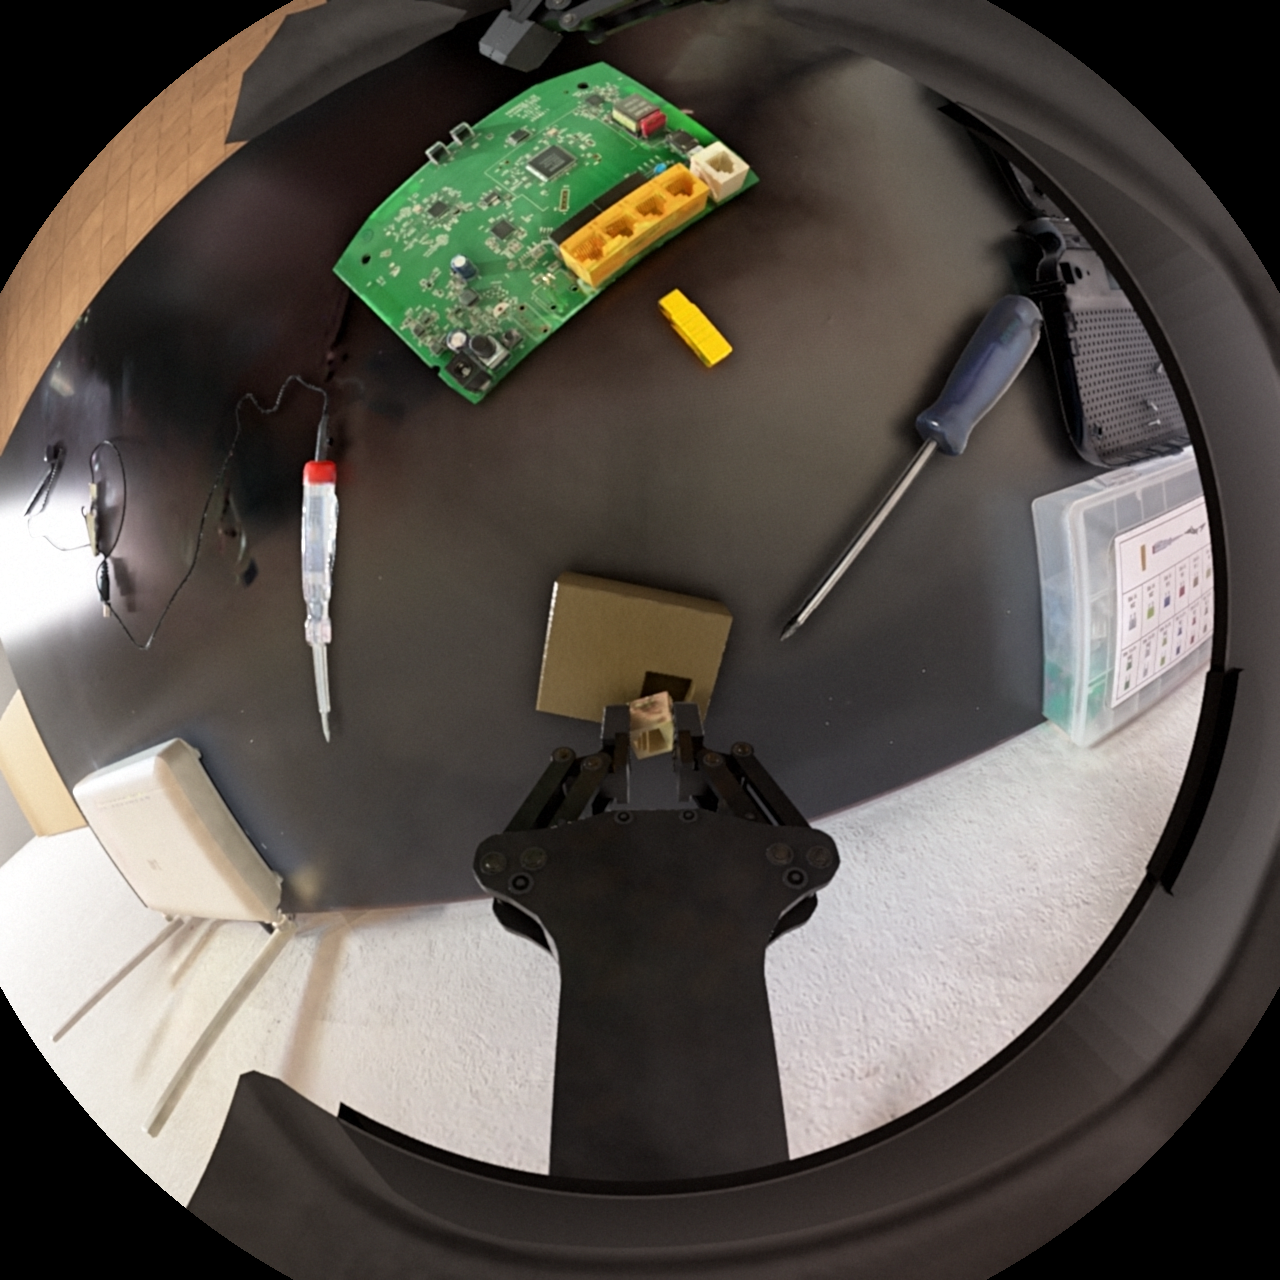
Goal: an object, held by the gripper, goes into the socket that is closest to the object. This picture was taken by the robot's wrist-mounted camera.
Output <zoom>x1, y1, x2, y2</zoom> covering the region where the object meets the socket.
<zoom>570, 620, 740, 790</zoom>
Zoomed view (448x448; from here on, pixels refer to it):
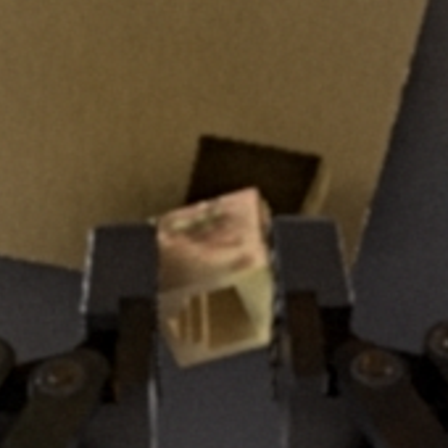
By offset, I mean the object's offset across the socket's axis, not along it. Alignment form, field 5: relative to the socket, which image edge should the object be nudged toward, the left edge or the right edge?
Right edge
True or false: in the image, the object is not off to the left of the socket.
False
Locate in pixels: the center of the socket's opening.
(256, 194)
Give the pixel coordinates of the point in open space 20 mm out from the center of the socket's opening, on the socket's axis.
(264, 261)
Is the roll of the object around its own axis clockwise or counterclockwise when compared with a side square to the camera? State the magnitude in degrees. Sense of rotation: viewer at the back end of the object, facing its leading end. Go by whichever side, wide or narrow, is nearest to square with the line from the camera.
Counterclockwise, 17 degrees
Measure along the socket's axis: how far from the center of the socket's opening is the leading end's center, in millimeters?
4.1 mm
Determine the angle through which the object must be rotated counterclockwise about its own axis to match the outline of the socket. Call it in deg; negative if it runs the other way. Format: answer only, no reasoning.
-32
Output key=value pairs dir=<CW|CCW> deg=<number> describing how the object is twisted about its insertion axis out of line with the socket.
dir=CCW deg=32
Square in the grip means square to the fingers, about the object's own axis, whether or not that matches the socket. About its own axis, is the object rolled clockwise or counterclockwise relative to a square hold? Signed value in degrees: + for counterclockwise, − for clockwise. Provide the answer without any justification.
+19
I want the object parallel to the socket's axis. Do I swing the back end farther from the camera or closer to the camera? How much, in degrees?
Closer, 13 degrees
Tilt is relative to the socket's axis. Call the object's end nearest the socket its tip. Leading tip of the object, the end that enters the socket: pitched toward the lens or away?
Toward the lens
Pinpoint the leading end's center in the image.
(218, 239)
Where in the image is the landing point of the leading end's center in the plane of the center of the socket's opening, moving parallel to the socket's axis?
(217, 226)
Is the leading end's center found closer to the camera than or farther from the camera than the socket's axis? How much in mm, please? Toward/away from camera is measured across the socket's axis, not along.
Farther, 4.3 mm
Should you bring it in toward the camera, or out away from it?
In toward the camera
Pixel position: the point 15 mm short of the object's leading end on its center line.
(222, 313)
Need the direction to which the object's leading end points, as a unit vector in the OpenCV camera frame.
[-0.02, -0.52, 0.85]
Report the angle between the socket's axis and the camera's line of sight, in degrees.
25 degrees
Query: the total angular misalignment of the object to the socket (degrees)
13 degrees
